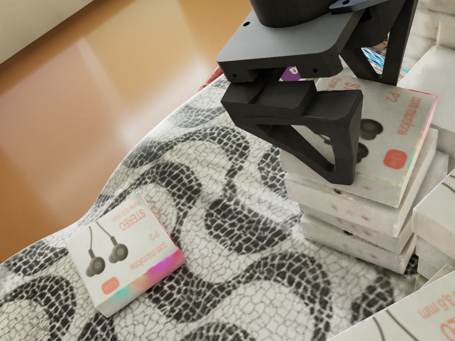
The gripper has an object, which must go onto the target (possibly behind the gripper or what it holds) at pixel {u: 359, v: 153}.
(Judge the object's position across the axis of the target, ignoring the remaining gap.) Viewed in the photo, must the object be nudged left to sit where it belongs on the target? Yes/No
No

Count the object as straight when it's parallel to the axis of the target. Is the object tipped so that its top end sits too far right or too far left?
right

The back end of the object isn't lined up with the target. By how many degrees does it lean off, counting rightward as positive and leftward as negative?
+5.0°

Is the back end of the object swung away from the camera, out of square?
No

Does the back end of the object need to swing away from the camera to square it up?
Yes

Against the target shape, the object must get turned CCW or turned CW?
CW

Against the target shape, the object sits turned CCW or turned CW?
CCW
